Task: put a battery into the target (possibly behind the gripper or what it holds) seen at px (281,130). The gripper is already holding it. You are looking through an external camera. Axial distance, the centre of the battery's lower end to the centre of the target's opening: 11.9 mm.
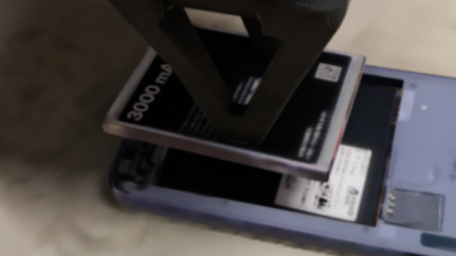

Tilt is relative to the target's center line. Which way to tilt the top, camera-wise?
Toward the camera.

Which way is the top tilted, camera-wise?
Away from the camera.

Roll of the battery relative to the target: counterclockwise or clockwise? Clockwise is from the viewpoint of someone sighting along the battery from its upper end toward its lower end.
Clockwise

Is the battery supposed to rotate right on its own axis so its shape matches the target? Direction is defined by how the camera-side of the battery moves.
Yes

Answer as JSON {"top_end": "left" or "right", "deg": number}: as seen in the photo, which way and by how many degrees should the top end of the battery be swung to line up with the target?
{"top_end": "left", "deg": 4}

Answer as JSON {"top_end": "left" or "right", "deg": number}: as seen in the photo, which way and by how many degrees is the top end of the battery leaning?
{"top_end": "right", "deg": 4}

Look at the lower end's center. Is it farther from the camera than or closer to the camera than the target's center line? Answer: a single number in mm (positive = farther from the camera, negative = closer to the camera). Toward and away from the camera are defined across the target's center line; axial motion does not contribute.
7.1

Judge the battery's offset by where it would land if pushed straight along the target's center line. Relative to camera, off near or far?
Far

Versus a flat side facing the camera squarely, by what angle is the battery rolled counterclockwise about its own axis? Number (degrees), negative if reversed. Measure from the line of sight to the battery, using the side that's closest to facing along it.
-17

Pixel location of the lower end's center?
(238, 98)

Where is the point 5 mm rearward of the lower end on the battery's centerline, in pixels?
(239, 87)

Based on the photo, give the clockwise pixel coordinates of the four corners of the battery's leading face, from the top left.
(166, 27), (365, 66), (327, 184), (102, 132)

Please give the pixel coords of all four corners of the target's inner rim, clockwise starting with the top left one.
(201, 49), (405, 79), (377, 228), (150, 185)

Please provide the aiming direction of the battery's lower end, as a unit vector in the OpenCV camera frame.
[0.02, 0.71, 0.70]

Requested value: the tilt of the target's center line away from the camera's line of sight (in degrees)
37

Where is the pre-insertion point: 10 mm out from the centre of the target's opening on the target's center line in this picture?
(280, 113)

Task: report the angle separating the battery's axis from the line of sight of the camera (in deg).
48

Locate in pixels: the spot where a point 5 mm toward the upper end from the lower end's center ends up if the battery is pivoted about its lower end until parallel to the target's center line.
(237, 89)

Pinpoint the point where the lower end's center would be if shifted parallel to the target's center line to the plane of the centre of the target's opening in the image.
(240, 118)
